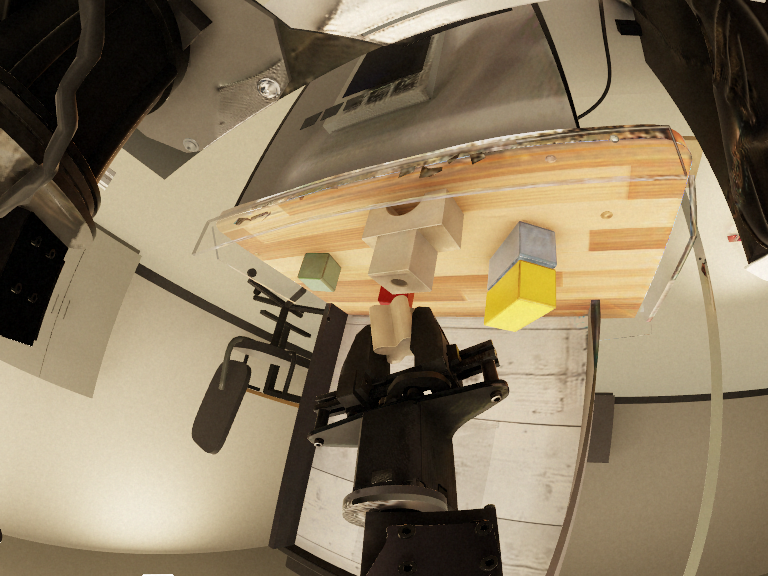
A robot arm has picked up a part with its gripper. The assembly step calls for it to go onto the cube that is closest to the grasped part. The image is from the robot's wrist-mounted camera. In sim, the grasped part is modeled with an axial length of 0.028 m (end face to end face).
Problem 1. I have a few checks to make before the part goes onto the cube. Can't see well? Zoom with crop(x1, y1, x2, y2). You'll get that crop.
crop(340, 250, 460, 370)
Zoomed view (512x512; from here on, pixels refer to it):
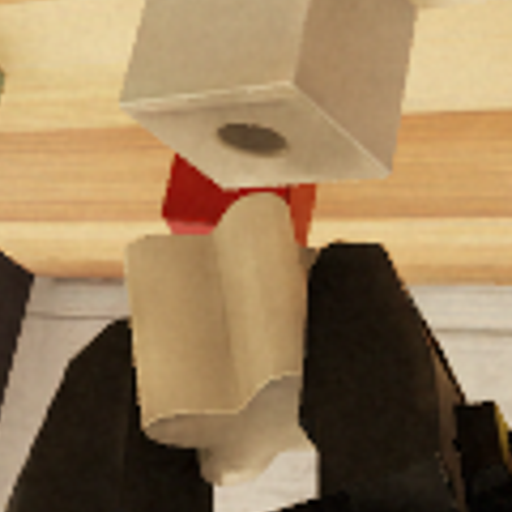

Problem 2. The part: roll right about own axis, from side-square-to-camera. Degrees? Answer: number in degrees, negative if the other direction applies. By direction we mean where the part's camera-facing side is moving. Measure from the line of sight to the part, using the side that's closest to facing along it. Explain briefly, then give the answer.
Across its leading end, its midline runs from (156, 286) to (309, 226)
Square to the camera, that would run from (146, 271) to (315, 243)
So it's rolled about 21° left
Final answer: -21

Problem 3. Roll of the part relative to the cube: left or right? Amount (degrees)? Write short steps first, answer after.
Across its leading end, its midline runs from (156, 286) to (309, 226)
Matched to the cube, that would run from (161, 291) to (304, 222)
So it's rolled about 7° right
Final answer: Right, 7°

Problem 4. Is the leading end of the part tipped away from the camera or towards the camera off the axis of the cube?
Away

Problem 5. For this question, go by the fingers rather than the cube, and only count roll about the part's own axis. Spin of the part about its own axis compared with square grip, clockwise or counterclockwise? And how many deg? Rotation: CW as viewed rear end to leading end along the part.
0°

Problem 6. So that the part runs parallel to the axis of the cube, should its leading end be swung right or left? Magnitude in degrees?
Right, 17°

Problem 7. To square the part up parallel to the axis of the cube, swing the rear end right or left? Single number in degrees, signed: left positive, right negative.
17

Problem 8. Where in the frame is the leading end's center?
(231, 257)

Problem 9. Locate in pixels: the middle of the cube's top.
(254, 143)

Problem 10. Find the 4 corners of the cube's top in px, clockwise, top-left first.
(111, 106), (292, 85), (394, 179), (223, 191)

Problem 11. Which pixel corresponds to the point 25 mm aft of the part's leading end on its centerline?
(257, 414)

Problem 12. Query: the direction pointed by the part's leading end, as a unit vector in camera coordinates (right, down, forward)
[-0.12, -0.78, 0.62]

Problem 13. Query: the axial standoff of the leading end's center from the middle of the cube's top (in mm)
17.7 mm

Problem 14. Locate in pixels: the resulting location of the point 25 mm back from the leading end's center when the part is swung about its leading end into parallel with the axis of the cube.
(195, 429)

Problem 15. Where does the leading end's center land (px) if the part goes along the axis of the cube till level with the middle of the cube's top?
(254, 143)

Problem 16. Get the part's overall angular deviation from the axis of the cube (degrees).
24°
